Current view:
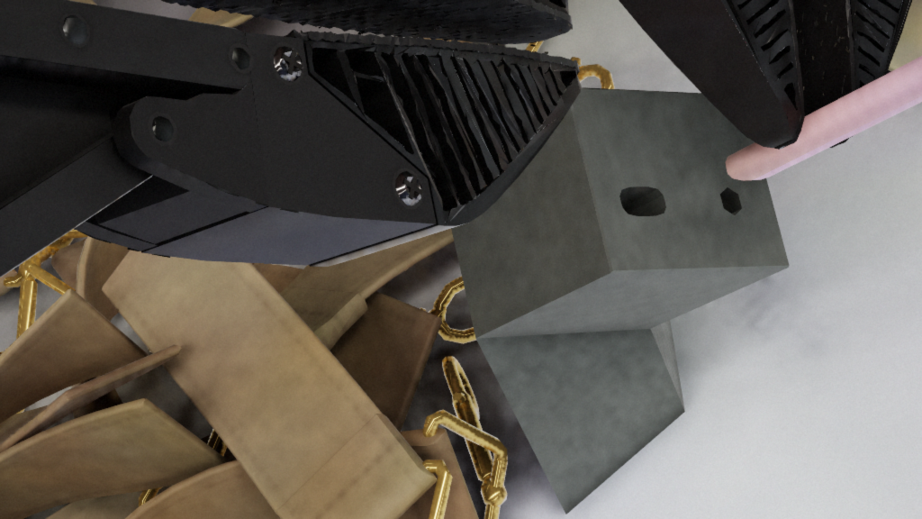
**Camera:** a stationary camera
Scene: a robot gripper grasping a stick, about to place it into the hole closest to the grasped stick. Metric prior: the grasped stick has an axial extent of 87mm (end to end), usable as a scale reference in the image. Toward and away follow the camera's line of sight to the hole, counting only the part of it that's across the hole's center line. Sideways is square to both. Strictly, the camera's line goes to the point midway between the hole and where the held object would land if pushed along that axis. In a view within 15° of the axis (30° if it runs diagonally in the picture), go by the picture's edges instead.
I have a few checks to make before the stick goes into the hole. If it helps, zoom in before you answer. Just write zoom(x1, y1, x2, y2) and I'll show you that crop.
zoom(472, 0, 922, 450)
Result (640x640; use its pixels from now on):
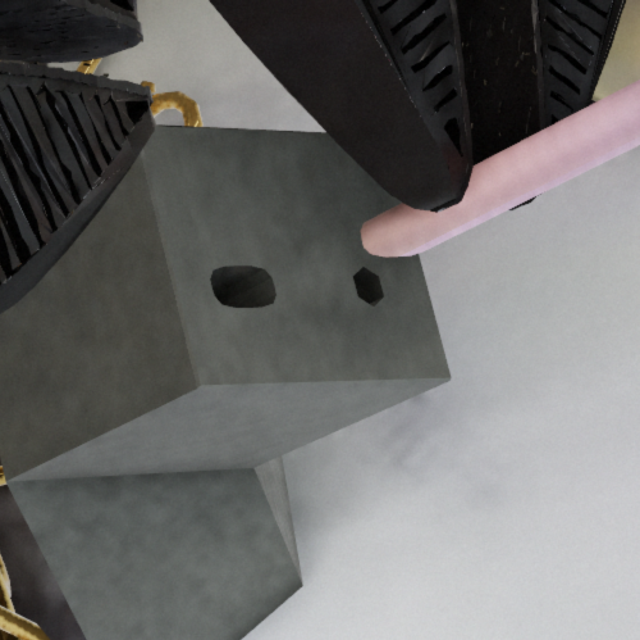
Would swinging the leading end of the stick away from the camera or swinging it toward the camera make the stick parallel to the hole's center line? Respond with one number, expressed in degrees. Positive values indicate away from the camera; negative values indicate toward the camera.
-5
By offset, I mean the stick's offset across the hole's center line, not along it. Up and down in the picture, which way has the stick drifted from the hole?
Down
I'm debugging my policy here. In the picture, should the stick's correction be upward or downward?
Upward
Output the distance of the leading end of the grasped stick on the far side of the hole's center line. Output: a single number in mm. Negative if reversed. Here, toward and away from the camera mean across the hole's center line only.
7.5
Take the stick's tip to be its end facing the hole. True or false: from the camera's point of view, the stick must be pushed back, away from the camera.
False
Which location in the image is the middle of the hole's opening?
(243, 286)
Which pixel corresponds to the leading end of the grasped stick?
(385, 241)
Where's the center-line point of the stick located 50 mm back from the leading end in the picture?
(633, 116)
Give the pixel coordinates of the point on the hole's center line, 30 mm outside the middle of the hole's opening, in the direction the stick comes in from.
(386, 213)
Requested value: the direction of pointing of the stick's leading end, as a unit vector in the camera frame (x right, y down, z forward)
[-0.52, 0.29, 0.80]
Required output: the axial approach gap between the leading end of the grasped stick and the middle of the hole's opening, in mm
21.5 mm
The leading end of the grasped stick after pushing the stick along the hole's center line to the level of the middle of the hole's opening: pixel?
(285, 292)
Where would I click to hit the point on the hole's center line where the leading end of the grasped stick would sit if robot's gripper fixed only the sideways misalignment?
(343, 235)
